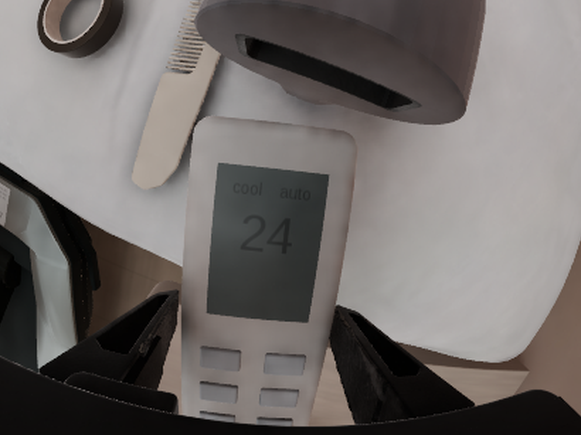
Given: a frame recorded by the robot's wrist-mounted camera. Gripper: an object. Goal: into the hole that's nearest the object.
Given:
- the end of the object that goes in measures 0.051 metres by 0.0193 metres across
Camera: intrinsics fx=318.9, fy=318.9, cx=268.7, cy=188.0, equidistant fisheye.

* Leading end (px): (277, 124)
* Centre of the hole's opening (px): (326, 74)
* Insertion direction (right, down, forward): [0.33, -0.94, -0.13]
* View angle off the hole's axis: 74.8°
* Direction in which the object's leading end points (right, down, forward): [0.11, -0.99, -0.07]
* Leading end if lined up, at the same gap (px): (306, 134)
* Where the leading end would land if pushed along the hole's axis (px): (298, 65)
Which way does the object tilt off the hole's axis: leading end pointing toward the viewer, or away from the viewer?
Away
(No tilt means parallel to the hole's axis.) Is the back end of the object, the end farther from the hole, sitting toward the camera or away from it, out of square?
Toward the camera
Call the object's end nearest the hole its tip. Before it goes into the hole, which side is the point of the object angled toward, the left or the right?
It's angled toward the left.
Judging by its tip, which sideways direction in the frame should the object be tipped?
Right
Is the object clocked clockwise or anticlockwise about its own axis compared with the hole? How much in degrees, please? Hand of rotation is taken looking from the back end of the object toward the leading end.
0.6° anticlockwise
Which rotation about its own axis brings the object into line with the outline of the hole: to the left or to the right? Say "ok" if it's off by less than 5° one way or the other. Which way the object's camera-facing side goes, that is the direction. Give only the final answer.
ok
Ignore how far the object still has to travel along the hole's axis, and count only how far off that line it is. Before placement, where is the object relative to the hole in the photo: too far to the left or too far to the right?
It's too far to the left.
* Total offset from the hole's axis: 9.7 mm
